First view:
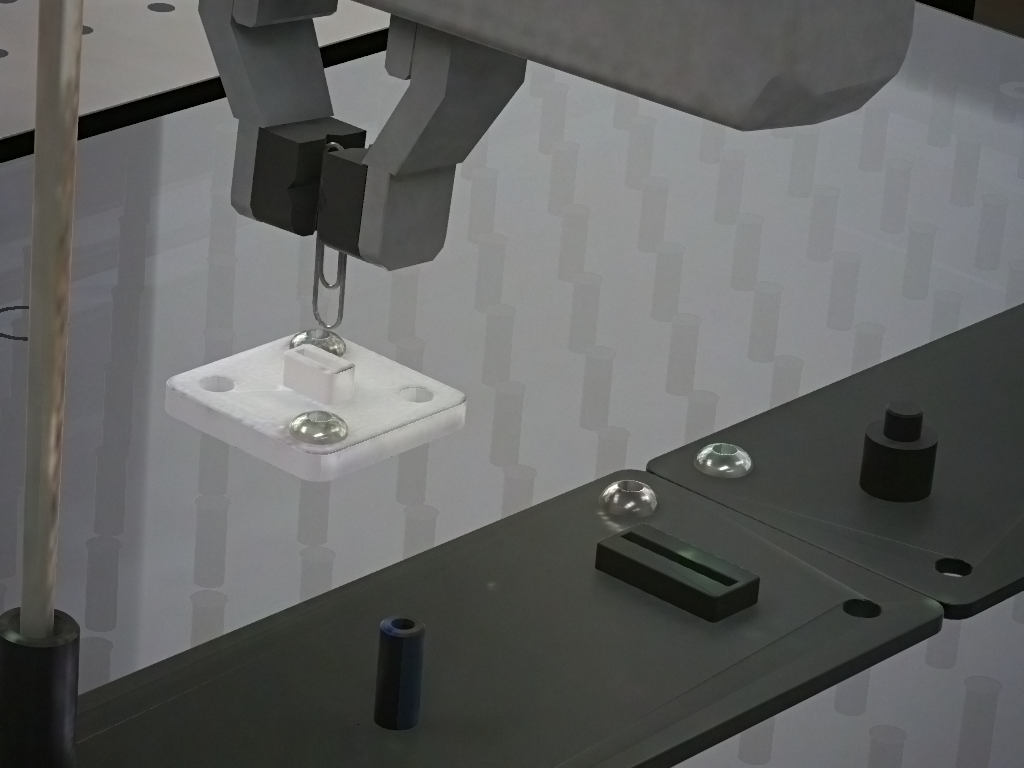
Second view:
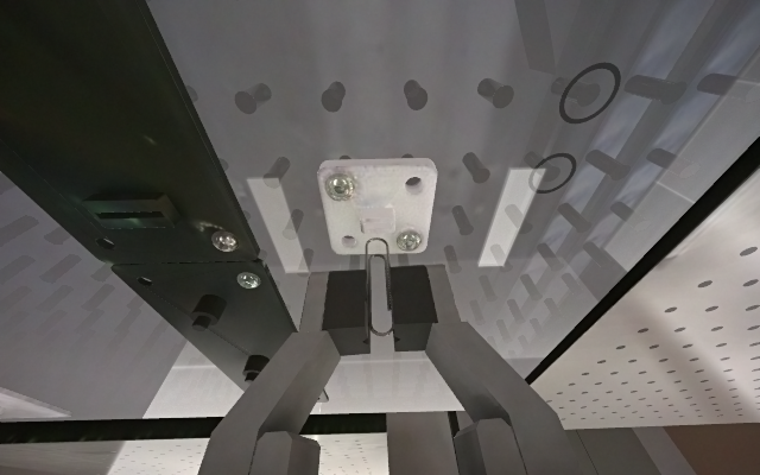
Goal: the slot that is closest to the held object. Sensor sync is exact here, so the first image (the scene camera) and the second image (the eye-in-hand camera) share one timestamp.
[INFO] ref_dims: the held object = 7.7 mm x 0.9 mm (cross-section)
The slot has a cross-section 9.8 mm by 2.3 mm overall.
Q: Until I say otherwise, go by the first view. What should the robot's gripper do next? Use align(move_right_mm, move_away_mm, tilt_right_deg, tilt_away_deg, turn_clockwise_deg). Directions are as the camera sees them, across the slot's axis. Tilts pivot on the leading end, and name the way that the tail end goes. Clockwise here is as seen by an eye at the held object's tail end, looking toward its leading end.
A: align(-0.9, -0.2, 0, -2, -4)
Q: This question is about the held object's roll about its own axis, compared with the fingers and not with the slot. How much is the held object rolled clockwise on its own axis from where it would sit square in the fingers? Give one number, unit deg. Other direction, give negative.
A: +6.2
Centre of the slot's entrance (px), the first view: (319, 358)
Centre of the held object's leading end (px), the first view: (326, 329)
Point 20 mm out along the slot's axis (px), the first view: (325, 254)
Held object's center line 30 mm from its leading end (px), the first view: (336, 169)
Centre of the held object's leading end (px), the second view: (376, 237)
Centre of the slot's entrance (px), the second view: (378, 226)
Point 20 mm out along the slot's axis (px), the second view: (378, 268)
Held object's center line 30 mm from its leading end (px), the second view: (379, 318)
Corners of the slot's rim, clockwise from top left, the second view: (364, 223), (391, 223), (391, 228), (364, 228)
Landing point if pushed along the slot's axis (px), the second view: (376, 227)
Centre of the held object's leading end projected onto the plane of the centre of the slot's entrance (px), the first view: (324, 358)
